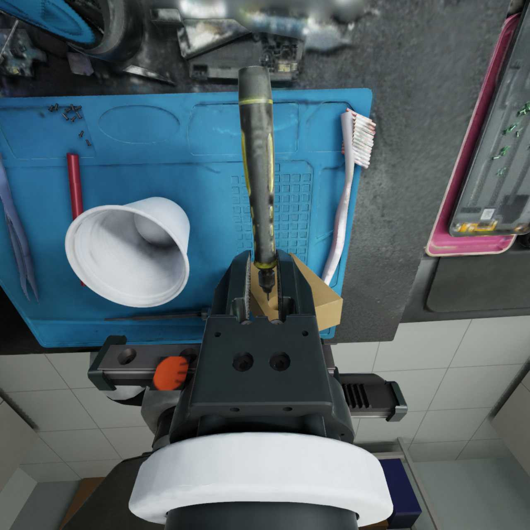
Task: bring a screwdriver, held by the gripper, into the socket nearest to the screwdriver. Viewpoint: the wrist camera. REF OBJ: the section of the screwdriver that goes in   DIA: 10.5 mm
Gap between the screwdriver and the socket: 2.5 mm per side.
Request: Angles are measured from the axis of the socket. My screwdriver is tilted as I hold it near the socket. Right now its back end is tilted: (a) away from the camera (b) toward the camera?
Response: a
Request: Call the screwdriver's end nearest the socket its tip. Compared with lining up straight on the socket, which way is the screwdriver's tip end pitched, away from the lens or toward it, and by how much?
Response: Toward the lens, 5°
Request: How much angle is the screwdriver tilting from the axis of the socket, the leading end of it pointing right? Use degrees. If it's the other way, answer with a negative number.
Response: 0
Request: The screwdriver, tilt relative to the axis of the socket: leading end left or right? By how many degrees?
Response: 0°
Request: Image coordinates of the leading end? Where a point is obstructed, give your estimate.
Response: (268, 300)
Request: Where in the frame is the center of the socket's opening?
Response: (279, 302)
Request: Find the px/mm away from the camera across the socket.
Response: 1.0
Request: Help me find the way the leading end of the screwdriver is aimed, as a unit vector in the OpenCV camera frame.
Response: [0.06, 0.90, 0.44]
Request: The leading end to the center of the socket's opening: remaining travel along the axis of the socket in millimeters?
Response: 2.6 mm
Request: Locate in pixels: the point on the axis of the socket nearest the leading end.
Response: (279, 299)
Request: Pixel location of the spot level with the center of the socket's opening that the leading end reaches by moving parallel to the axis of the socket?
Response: (268, 303)
